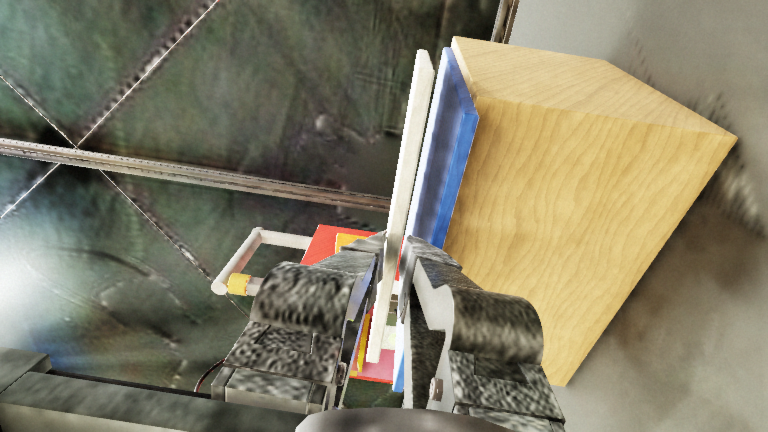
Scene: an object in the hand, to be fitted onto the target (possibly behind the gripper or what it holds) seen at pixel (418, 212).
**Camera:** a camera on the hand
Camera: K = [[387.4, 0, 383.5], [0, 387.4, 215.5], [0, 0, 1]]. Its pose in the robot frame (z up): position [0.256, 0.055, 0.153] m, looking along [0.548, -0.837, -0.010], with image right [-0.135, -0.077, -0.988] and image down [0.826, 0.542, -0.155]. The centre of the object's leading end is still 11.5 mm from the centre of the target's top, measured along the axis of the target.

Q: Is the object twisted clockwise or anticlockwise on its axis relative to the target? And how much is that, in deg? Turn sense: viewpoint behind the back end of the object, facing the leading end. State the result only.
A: 6° anticlockwise

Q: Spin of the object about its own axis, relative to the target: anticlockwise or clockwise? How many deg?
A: 6° anticlockwise

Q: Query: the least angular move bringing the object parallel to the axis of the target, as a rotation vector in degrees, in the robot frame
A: [-1, 0, 0]

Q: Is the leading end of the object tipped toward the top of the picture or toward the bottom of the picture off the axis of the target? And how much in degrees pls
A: 1° down

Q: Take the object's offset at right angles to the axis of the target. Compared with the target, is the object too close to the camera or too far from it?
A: Too close

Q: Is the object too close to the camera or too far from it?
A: Too close

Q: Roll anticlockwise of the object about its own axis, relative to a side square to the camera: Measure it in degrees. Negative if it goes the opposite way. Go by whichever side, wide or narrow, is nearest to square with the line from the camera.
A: -23

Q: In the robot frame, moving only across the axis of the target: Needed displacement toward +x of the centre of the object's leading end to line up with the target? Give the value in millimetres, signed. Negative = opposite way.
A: 24

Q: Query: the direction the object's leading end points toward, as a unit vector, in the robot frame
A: [0.00, 0.02, -1.00]

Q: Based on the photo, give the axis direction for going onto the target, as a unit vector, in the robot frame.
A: [0.00, 0.00, -1.00]
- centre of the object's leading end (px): (405, 196)
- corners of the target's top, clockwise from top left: (443, 45), (463, 112), (392, 393), (401, 252)
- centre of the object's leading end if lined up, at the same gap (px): (399, 209)
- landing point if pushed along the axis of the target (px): (427, 200)
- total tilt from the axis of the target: 1°
